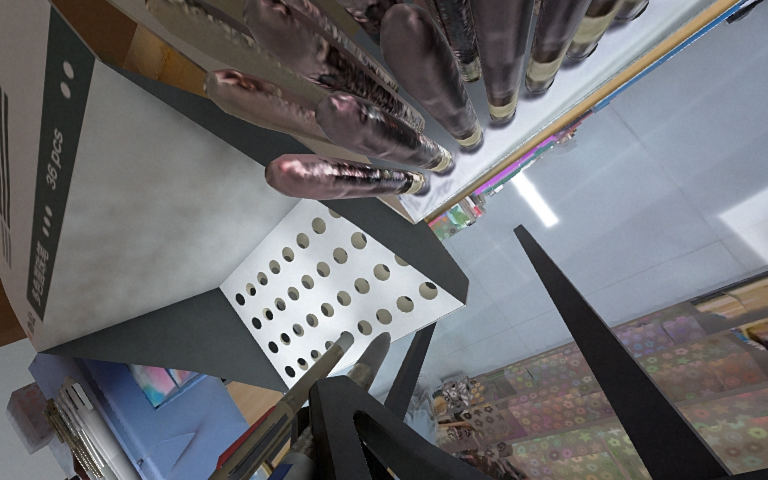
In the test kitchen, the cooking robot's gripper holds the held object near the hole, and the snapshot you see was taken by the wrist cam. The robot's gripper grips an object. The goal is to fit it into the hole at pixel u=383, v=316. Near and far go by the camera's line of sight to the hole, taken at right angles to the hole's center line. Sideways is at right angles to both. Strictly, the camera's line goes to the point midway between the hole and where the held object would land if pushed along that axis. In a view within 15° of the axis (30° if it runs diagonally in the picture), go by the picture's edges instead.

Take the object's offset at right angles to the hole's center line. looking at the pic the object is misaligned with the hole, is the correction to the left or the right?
to the left
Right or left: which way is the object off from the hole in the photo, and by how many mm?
Right, 8.2 mm
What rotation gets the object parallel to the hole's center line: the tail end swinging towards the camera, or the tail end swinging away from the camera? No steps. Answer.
away
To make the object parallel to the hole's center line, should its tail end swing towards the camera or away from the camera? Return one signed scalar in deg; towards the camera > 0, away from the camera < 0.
-15
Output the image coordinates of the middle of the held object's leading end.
[387, 333]
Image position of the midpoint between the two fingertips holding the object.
[318, 396]
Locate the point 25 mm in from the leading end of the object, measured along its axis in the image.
[377, 350]
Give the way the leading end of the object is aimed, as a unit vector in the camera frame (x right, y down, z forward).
[0.24, 0.00, 0.97]
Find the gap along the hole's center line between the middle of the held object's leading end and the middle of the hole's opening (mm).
11.6
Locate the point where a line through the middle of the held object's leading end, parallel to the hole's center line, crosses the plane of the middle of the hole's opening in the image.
[393, 324]
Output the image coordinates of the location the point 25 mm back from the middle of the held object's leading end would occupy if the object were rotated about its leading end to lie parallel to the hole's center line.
[371, 359]
